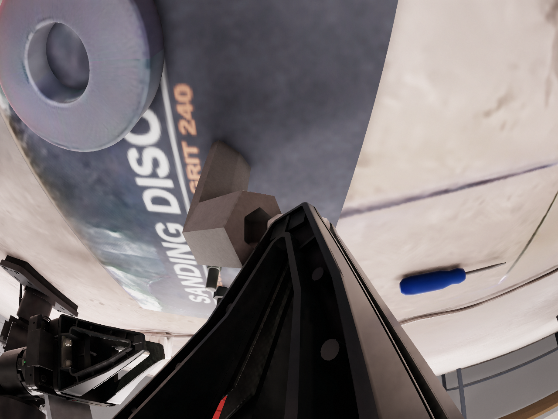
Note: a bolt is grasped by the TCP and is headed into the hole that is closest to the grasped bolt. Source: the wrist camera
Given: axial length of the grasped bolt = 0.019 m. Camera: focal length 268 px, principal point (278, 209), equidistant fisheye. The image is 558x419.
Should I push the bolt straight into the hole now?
No. Shift the bolt 7 mm toward the viewer. Then guide it straight in.

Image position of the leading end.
(276, 229)

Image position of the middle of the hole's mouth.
(259, 229)

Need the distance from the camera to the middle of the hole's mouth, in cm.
8.1 cm

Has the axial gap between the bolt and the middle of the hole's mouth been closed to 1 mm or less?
yes

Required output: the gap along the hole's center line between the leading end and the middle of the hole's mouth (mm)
0

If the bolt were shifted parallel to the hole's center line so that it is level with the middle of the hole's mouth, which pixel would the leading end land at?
(275, 230)
